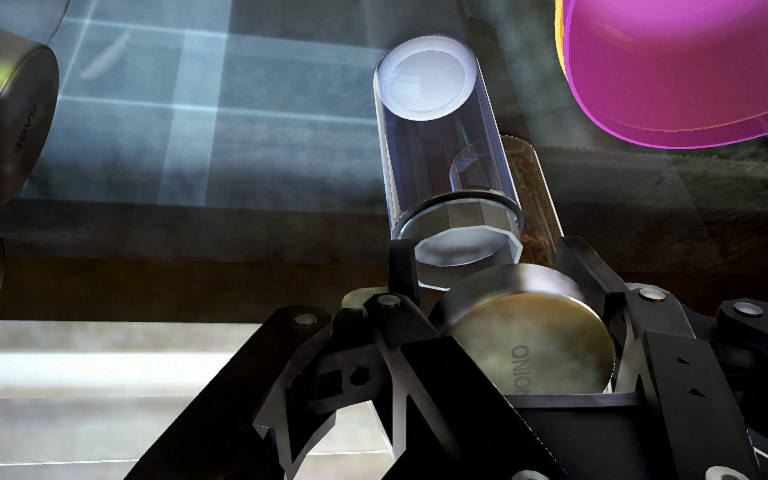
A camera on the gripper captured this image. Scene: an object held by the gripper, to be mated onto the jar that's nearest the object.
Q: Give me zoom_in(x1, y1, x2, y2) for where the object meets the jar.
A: zoom_in(310, 30, 690, 410)
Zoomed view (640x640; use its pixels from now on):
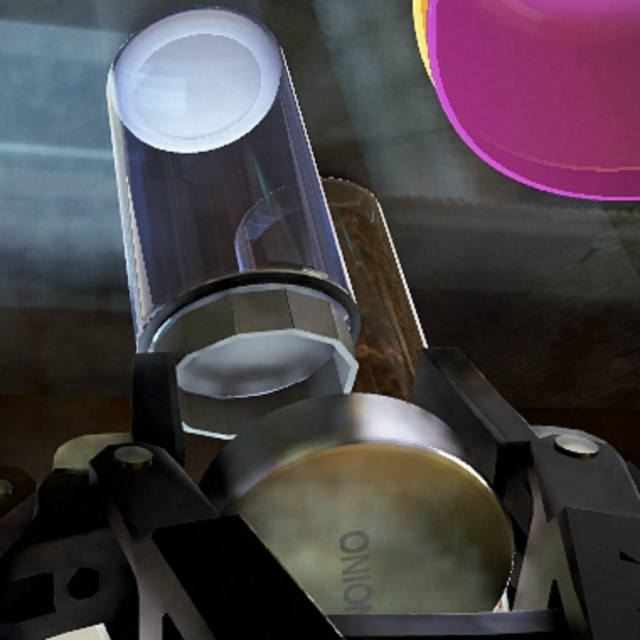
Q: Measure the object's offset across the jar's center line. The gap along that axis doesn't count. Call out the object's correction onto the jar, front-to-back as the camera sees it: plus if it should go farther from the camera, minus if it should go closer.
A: +17 mm
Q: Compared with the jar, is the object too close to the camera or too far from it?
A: Too close
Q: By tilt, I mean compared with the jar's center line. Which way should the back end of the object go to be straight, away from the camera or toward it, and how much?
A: Away from the camera, 29.7 degrees.
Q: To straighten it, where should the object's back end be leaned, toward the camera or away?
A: It should be leaned away from the camera.
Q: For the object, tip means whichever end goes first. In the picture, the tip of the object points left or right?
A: left
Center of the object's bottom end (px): [335, 521]
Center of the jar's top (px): [257, 389]
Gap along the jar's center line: 35 mm
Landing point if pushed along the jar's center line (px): [290, 330]
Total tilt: 29.9°
